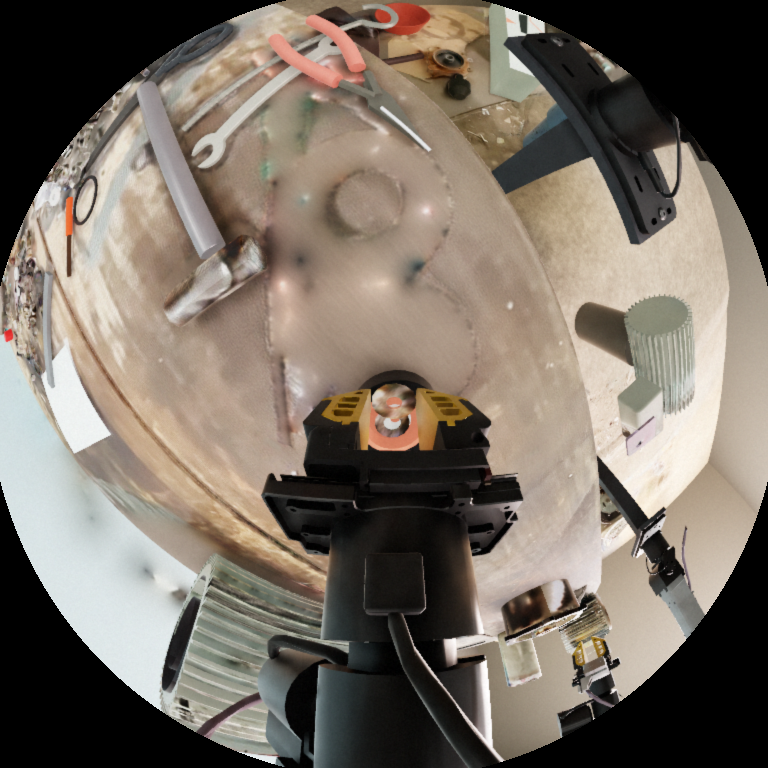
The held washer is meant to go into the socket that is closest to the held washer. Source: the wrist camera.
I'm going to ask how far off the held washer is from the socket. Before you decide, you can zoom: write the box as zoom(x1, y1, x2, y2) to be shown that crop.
zoom(300, 280, 500, 480)
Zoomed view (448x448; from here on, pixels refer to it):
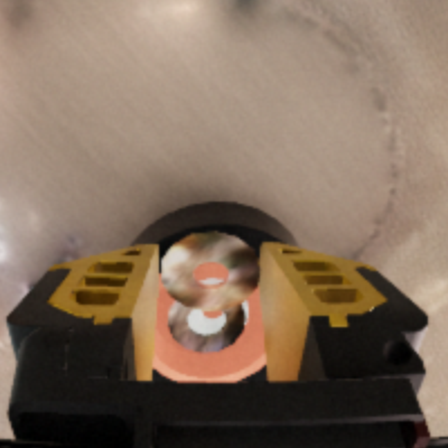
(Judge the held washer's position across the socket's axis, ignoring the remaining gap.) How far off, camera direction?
22.0 mm too close to the camera.
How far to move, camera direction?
22.0 mm away from the camera.
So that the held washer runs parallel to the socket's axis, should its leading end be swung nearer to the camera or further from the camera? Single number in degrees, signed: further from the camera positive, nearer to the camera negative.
12.3
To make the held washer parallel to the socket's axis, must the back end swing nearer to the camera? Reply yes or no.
yes
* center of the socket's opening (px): (212, 324)
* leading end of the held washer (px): (210, 270)
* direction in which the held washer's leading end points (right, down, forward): [0.00, -0.60, 0.80]
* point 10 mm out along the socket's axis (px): (213, 341)
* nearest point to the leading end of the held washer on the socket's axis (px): (213, 331)
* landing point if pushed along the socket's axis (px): (210, 264)
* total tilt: 12.4°
